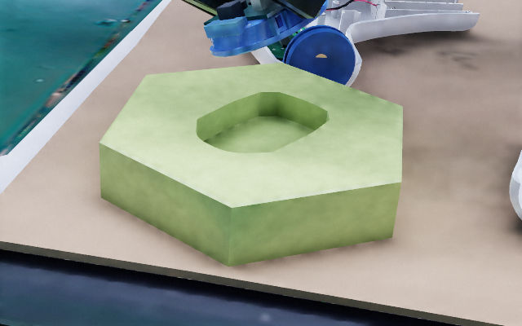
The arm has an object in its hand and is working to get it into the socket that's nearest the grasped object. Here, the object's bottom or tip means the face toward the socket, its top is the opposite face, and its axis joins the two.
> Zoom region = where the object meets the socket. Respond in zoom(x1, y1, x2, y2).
zoom(90, 0, 350, 260)
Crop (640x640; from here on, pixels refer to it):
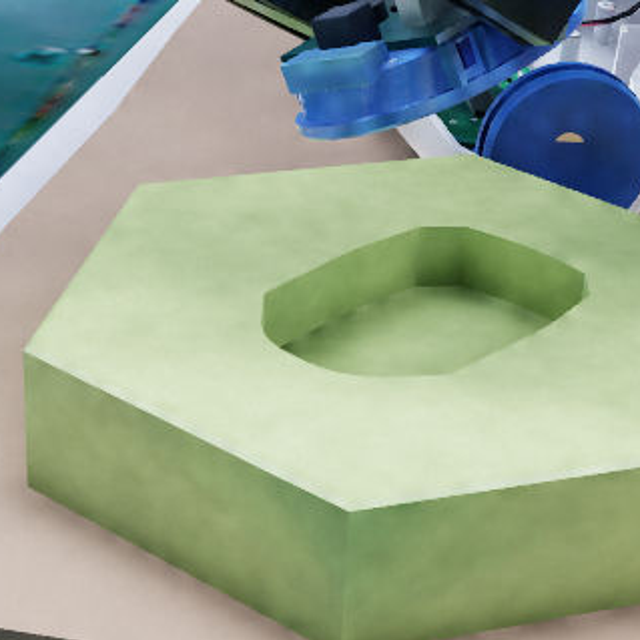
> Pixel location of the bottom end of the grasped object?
[446, 82]
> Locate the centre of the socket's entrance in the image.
[421, 299]
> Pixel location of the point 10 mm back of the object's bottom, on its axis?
[423, 13]
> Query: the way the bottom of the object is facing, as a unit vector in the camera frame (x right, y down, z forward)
[0.31, 0.88, 0.36]
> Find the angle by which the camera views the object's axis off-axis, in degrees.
77
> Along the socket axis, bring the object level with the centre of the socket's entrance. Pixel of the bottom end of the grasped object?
[431, 291]
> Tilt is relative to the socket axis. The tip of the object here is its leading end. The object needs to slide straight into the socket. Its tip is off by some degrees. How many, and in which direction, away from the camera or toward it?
6 degrees, toward the camera.
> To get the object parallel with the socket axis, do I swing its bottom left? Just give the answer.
Yes
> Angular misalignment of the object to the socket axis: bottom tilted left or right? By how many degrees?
22 degrees right
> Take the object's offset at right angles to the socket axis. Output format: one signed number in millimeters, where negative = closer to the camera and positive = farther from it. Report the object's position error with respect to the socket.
2.9
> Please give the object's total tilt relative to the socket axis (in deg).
23
